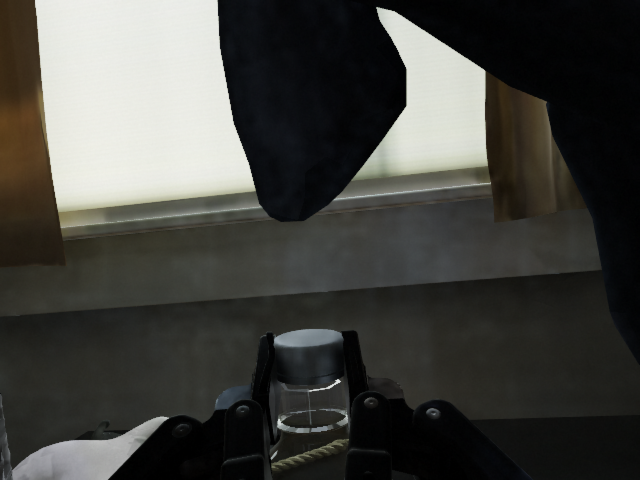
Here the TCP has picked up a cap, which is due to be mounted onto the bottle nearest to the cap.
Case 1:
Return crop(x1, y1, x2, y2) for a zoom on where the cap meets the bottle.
crop(260, 300, 380, 420)
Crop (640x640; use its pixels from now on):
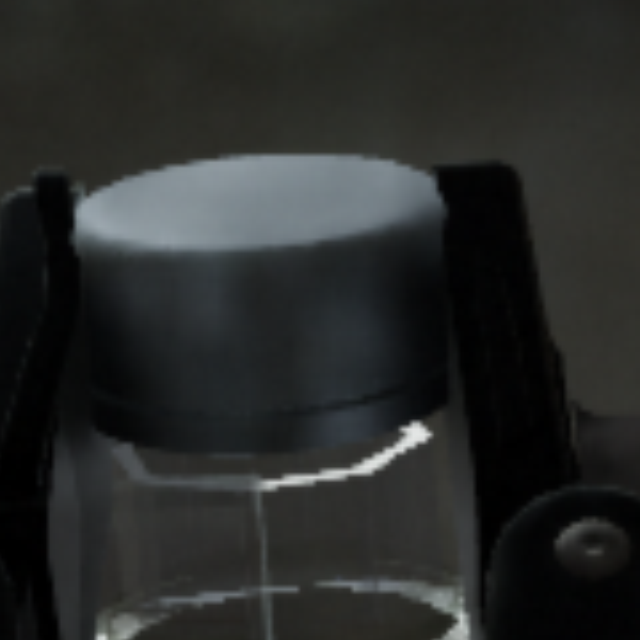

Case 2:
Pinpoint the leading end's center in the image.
[270, 386]

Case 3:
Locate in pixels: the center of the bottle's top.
[270, 442]

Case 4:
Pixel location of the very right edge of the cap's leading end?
[464, 372]

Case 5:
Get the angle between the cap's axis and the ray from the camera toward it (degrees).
71.3°

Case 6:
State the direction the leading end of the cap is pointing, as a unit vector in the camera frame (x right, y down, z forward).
[0.06, 1.00, 0.07]

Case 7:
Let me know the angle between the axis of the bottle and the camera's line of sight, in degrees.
74.7°

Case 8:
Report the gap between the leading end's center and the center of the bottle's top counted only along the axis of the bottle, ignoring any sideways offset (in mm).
3.1 mm

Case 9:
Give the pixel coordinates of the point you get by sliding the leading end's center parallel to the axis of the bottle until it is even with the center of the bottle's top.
[273, 429]

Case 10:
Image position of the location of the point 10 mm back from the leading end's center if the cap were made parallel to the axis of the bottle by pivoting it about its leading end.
[258, 250]

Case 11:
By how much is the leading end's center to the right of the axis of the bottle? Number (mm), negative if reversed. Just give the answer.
0.3

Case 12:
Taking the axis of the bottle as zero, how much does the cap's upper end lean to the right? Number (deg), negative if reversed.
1.1

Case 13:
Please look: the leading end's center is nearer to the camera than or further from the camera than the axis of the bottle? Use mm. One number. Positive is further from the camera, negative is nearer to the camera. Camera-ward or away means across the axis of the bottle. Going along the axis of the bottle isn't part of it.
3.4

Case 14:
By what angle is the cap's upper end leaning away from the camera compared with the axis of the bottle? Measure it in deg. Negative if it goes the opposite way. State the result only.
-4.5

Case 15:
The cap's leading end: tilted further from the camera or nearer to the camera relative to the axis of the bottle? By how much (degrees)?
Further, 4.5°
